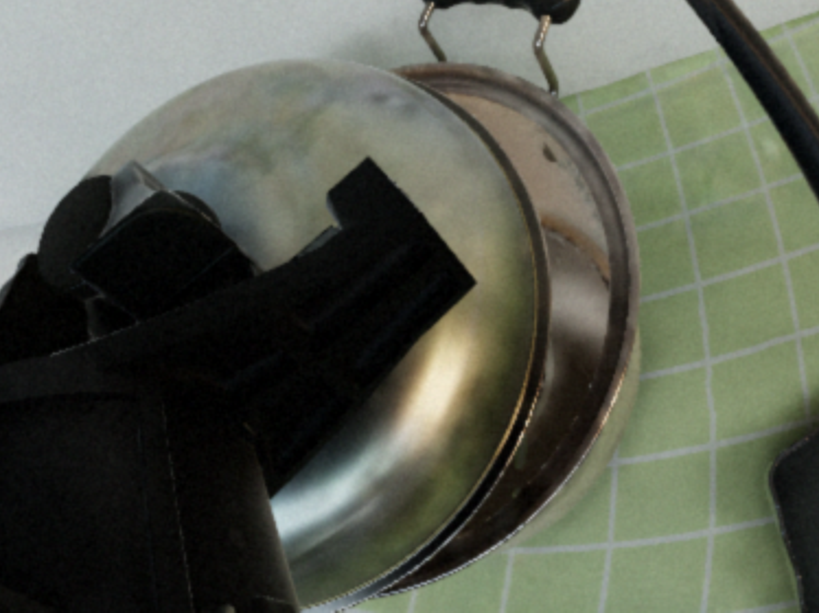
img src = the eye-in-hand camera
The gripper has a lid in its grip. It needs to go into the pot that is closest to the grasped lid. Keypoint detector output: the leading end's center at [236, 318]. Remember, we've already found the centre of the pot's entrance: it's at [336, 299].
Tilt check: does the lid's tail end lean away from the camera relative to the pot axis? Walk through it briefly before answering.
If it were straight, the lid would be seen about 46° from end-on
It's seen about 39° from end-on
Its tail end leans 46 - 39 = 7° towards the camera, so its leading end points away from the camera
Answer: No
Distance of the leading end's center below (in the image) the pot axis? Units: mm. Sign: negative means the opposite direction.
25.0
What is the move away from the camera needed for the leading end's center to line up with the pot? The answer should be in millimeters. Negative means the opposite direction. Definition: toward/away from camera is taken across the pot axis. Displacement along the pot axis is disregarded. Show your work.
Leading end at [236, 318], pot at [336, 299]
Gap along the axis ≈ 32.5 mm
Pushed straight in, it lands at [288, 346]
Its miss has a component of 16.5 px away from the camera
Scale that way ≈ 1.95 px/mm
Offset = 16.5 / 1.95 = 8.5 mm
Answer: -8.5
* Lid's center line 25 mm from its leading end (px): [194, 295]
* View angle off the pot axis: 39 deg
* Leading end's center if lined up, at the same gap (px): [288, 267]
